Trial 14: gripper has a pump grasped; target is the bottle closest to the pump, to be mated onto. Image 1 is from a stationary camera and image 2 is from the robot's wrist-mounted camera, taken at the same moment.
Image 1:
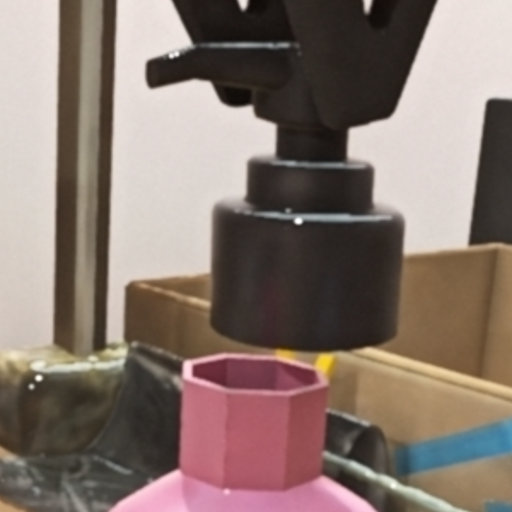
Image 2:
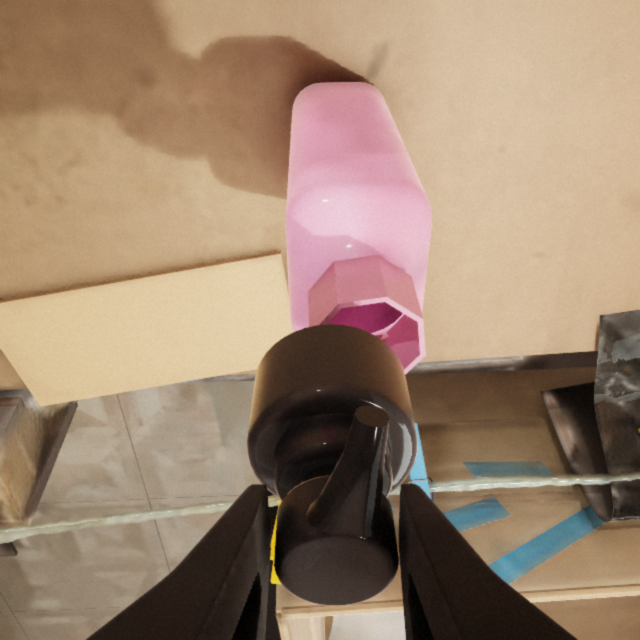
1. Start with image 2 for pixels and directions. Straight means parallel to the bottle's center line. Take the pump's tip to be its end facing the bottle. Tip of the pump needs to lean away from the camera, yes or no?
No
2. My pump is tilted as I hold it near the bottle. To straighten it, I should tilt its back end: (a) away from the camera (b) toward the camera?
a
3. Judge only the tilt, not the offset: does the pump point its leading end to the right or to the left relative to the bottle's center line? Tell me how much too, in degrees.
1° right
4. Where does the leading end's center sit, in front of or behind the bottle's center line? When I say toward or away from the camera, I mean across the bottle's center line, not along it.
Behind
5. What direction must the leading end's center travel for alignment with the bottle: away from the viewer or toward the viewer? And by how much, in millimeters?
1.8 mm toward
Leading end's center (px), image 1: (304, 324)
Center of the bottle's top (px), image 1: (255, 373)
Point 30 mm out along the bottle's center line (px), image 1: (265, 218)
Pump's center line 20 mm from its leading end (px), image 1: (308, 217)
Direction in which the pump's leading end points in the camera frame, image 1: [-0.06, 0.93, 0.37]
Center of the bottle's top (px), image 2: (368, 345)
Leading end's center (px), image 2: (330, 387)
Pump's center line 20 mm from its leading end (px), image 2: (332, 448)
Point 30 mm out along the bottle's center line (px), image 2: (381, 436)
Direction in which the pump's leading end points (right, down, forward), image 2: [-0.01, -0.54, 0.84]
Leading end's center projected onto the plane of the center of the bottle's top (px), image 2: (328, 355)
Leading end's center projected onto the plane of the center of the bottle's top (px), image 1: (299, 384)
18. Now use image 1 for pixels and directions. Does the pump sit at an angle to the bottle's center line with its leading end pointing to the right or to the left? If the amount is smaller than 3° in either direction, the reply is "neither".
neither
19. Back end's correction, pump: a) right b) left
a
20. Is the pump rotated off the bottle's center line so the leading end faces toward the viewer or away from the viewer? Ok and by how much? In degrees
3° away
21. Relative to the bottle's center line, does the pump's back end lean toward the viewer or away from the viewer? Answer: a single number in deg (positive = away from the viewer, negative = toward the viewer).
-3
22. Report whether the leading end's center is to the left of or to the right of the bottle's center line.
Right
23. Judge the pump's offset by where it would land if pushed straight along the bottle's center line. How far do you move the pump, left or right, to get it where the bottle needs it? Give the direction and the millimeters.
8.7 mm left
